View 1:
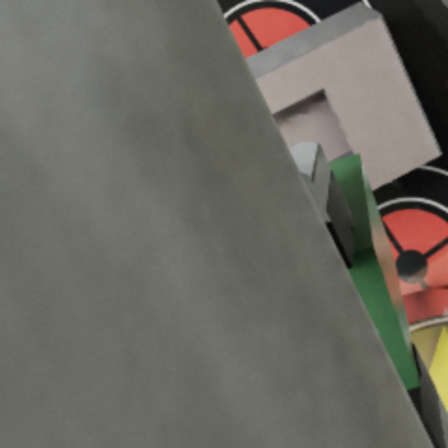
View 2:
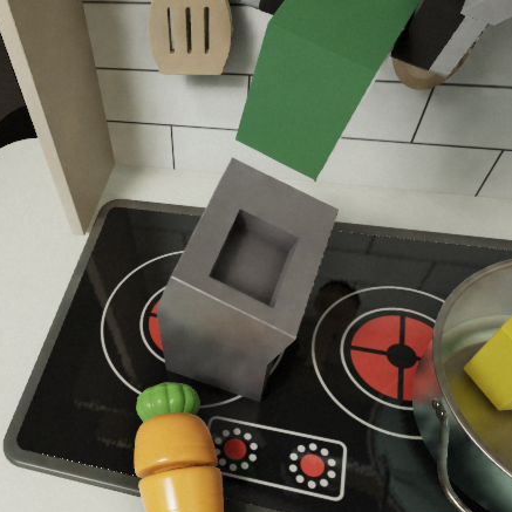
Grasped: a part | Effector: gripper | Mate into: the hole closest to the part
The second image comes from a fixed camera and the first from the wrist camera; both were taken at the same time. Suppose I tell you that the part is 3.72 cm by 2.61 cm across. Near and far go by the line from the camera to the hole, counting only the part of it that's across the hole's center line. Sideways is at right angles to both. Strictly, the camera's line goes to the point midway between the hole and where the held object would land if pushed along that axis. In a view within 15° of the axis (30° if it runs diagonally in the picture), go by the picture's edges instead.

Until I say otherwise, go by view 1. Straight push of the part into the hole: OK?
No. Tilt the part's back end 10.7° to the right and 4.6° further from the camera, pivoting on its leading end. Roll it 6.8° anticlockwise, as seen from its back end. Move the part 5 mm to the right and 13 mm further from the camera. Then slide it straight in.
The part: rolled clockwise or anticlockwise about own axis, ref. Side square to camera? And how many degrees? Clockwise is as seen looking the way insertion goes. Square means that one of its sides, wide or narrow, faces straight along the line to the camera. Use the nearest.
23.3° anticlockwise
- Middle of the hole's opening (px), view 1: x=287, y=153
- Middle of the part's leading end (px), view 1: x=295, y=231
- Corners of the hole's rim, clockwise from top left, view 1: x=212, y=144, x=324, y=88, x=359, y=161, x=252, y=216
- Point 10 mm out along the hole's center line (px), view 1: x=292, y=165
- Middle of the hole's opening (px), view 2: x=256, y=256
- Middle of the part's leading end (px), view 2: x=302, y=116
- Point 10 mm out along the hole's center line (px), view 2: x=265, y=242
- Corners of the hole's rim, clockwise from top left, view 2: x=240, y=208, x=299, y=238, x=273, y=308, x=208, y=276
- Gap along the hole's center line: 68 mm
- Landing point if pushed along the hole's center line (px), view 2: x=226, y=247
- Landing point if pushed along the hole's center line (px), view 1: x=263, y=124
